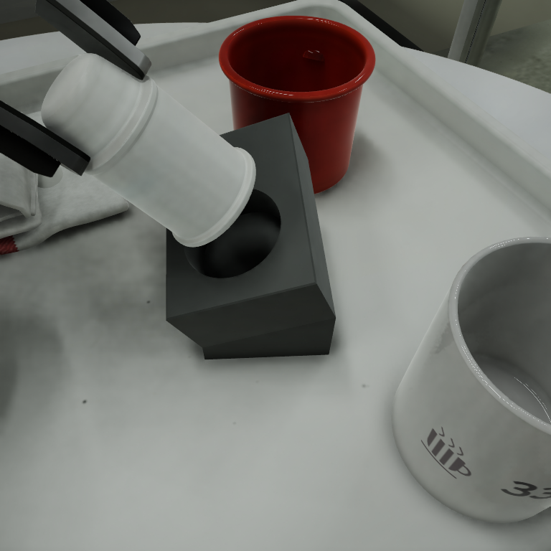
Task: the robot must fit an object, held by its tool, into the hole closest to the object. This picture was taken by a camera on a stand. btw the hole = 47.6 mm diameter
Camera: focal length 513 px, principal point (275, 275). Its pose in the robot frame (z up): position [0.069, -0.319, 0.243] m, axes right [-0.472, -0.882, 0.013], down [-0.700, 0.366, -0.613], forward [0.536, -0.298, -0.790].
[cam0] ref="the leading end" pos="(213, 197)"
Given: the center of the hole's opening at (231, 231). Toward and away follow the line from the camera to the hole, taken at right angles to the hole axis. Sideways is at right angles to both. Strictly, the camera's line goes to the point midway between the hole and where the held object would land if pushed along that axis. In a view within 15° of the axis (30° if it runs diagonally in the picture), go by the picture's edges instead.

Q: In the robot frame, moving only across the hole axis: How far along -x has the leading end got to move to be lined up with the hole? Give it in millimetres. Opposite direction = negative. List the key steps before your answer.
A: Move right ≈ -2.4 mm, along [0.04, -0.93, 0.36]
Move to the far side ≈ 2.7 mm, along [1.00, 0.04, -0.01]
x: -2.4 × 0.04 + 2.7 × 1.0 = 2.6 mm
=> -2.6
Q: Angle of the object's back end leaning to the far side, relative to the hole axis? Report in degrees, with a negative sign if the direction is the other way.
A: 15
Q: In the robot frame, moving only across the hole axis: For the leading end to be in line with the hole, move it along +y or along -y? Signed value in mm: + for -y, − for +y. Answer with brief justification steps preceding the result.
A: Move right ≈ -2.4 mm, along [0.04, -0.93, 0.36]
Move to the far side ≈ 2.7 mm, along [1.00, 0.04, -0.01]
y: -2.4 × -0.93 + 2.7 × 0.04 = 2.3 mm
=> -2.3
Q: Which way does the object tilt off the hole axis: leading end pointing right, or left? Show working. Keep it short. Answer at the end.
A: Leading end at (213, 197)
50 mm back along its center line: (112, 121)
If it were straight, that would be at (151, 111)
The difference has a component of 38.4 px left
At about 2.98 px/mm, that's 38.4 / 2.98 = 12.9 mm
Its back end leans asin(12.9 / 50) = 15° that way, so its leading end points right
=> right
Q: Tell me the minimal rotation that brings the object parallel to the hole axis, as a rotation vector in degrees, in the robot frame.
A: [16, -13, 5]
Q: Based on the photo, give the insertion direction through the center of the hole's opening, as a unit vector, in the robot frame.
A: [0.00, -0.36, -0.93]
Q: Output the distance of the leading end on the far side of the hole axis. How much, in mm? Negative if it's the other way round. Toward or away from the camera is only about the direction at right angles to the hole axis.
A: -2.7
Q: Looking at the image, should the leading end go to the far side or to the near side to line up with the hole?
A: far side
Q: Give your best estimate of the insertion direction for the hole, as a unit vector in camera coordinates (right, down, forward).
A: [0.31, 0.44, 0.84]
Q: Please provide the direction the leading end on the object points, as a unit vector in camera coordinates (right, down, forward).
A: [0.62, 0.43, 0.66]
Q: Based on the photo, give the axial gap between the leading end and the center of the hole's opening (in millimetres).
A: 27.0
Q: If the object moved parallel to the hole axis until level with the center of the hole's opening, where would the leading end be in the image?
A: (238, 231)
